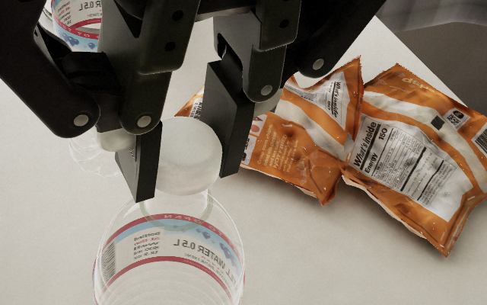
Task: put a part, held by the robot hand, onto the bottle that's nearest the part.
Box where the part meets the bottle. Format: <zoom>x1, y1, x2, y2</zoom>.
<zoom>140, 120, 250, 230</zoom>
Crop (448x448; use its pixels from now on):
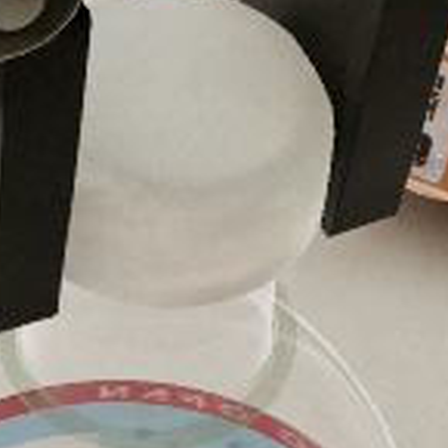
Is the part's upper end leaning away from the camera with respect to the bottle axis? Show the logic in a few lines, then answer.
If it were straight, the part would be seen about 43° from end-on
It's seen about 40° from end-on
Its upper end leans 43 - 40 = 3° toward the camera, so its lower end points away from the camera
Answer: no
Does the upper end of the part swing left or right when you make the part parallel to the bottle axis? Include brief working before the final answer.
Lower end at [162, 183]
10 mm back along its center line: [172, 106]
If it were straight, that would be at [168, 102]
The difference has a component of 3.6 px right
At about 11.86 px/mm, that's 3.6 / 11.86 = 0.3 mm
Its upper end leans asin(0.3 / 10) = 2° that way, so its lower end points left
Answer: left
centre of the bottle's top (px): [152, 254]
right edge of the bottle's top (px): [279, 262]
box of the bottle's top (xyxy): [25, 162, 278, 352]
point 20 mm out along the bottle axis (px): [164, 96]
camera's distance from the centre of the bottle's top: 23.2 cm
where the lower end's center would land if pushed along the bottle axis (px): [158, 241]
